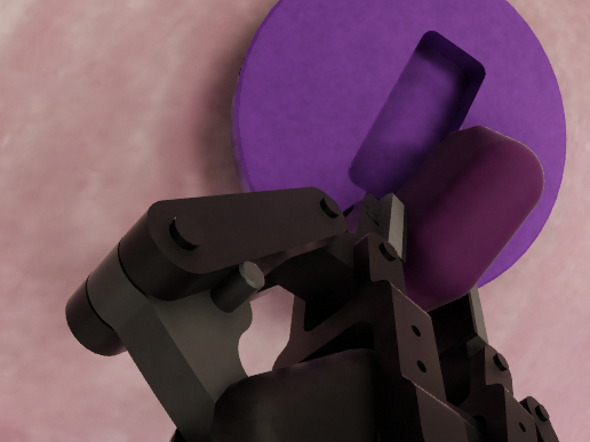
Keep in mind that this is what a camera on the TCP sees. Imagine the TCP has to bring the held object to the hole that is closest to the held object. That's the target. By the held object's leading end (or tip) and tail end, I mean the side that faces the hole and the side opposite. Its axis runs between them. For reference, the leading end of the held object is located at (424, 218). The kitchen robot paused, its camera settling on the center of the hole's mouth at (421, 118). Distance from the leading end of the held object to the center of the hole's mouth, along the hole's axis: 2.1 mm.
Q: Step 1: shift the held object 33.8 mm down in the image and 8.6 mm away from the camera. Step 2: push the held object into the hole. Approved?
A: No. That move goes the wrong way. Swing the held object's tail end 3 deg toward the camera, pivoting on its leading end. Twist it 14 deg counterclockwise, as seen from its tail end. Shift the held object 33.8 mm up in the image and 8.6 mm away from the camera. Then guide it straight in.
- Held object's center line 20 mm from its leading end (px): (454, 218)
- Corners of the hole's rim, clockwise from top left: (428, 25), (489, 69), (413, 219), (343, 177)
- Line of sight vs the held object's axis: 27 deg
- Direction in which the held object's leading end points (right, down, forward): [-0.41, 0.05, 0.91]
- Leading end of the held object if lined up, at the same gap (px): (424, 117)
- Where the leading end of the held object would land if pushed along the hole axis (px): (422, 218)
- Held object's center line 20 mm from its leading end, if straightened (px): (450, 217)
